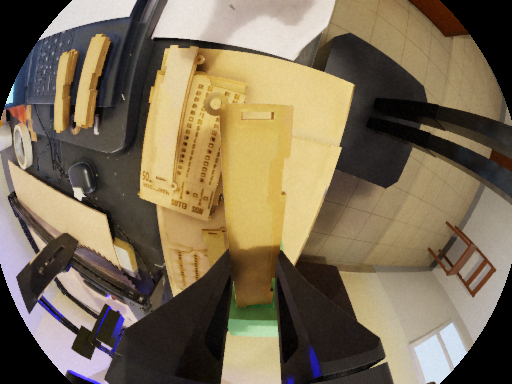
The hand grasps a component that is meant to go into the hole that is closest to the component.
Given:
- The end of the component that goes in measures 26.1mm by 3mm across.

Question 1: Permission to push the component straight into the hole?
Not yet. Turn the component 10° clockwise, as seen from its rear end. Then slide it straight in.

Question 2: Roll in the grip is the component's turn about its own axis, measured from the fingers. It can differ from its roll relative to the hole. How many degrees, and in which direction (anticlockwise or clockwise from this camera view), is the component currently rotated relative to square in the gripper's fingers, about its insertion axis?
9°, anticlockwise

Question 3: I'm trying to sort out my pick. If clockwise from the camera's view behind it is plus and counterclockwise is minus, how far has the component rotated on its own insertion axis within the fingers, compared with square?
-9°

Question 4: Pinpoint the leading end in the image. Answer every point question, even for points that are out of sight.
(253, 304)

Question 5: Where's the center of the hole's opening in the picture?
(254, 304)

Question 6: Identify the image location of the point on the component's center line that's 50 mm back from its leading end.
(254, 264)

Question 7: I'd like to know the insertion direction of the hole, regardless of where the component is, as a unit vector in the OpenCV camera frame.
[0.00, 0.89, 0.45]

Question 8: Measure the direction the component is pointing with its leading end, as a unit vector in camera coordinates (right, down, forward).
[-0.01, 0.88, 0.47]

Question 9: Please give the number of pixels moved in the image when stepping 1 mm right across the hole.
1.3

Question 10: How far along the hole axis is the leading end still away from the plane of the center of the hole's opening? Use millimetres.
1 mm
